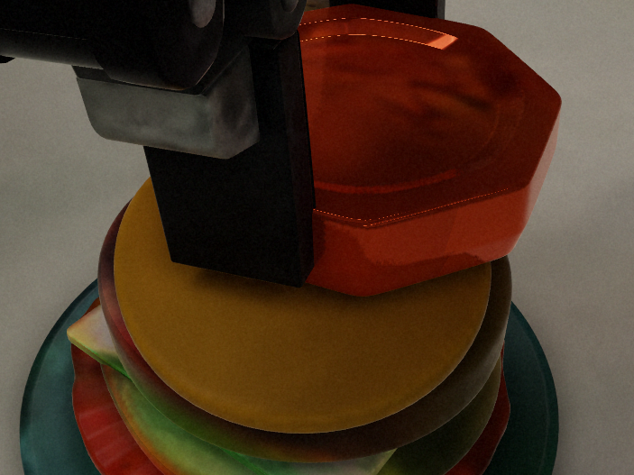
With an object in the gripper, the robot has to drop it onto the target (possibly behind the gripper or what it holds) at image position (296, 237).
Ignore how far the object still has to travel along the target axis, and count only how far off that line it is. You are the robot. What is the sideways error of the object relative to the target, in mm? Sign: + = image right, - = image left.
+10 mm
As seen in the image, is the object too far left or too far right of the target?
Too far right
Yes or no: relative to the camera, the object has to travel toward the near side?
Yes
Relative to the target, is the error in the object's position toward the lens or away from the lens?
Away from the lens
